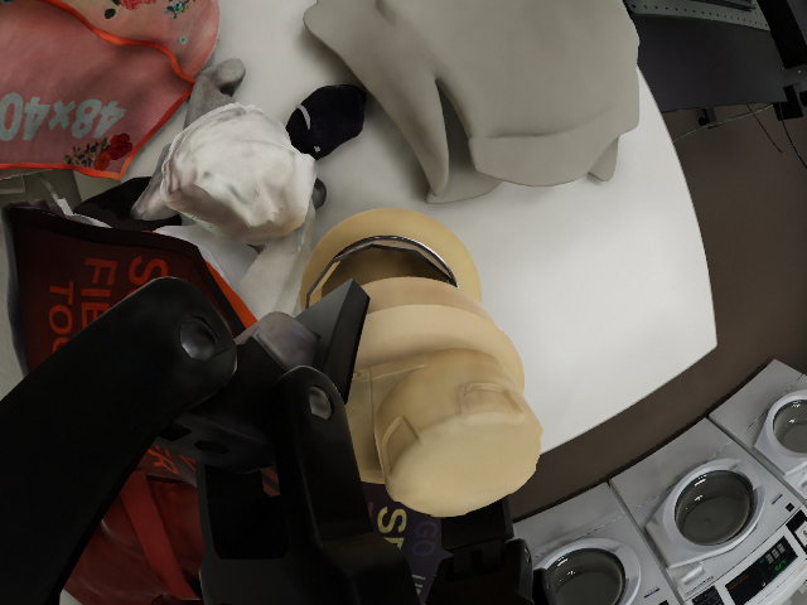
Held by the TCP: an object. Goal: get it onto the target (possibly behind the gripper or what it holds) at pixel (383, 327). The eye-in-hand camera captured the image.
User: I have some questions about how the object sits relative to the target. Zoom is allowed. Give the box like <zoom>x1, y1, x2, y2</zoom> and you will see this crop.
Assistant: <zoom>220, 150, 620, 550</zoom>
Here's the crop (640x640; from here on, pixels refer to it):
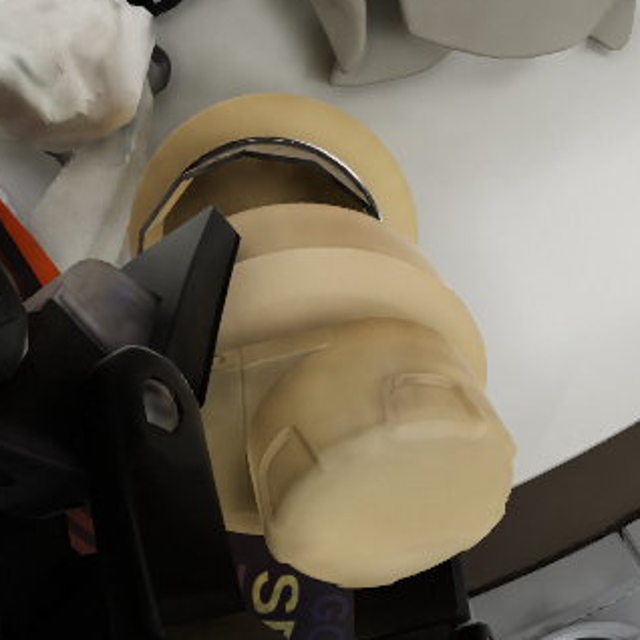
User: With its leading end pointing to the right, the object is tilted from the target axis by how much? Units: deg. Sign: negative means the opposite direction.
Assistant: -11.3
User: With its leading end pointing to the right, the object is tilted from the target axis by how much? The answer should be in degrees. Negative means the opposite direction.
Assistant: -11.3
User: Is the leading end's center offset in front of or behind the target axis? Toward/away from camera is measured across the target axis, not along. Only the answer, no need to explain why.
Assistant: Behind
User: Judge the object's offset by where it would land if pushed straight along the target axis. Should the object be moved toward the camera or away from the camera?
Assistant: toward the camera
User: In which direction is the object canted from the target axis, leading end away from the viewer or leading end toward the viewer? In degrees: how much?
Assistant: 8.9 degrees toward
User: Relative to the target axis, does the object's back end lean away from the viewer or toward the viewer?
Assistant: Away
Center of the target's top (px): [261, 284]
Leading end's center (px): [291, 359]
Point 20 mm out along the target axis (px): [253, 315]
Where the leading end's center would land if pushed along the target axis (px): [293, 322]
